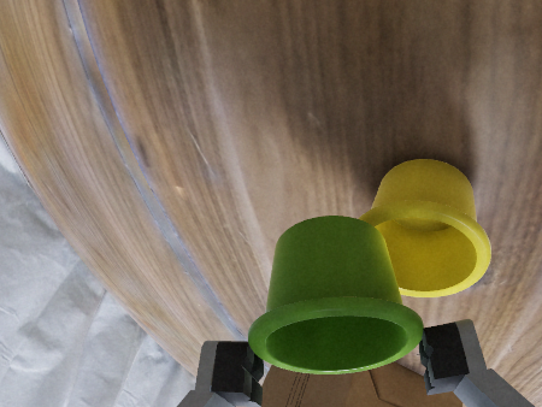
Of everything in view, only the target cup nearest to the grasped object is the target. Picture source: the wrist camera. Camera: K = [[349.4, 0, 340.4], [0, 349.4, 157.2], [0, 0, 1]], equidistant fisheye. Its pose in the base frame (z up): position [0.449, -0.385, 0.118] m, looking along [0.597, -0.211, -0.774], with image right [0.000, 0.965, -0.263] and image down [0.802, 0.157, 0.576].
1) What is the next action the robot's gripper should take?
Tilt the grasped object's rear end 19° left and 2° away from the camera, pivoting on its leading end. Move the grasped object 31.1 mm right and 4.1 mm away from the camera. Then push it straight in.
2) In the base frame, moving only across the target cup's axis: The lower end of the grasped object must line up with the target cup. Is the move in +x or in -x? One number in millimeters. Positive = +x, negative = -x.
6.6
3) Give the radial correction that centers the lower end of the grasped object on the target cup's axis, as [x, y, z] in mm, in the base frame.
[6.6, 30.7, 0.0]
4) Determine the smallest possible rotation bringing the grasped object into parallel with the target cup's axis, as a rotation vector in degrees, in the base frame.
[19, 1, 0]
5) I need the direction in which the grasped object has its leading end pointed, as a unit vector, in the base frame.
[0.01, -0.33, -0.95]
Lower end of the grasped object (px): (330, 253)
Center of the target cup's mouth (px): (417, 259)
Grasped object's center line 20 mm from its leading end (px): (333, 301)
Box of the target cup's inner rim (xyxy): [360, 218, 477, 292]
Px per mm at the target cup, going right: 2.6
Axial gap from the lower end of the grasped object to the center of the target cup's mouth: 9.5 mm
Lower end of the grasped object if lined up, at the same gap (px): (414, 280)
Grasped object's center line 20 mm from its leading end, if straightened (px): (313, 300)
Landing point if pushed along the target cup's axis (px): (338, 233)
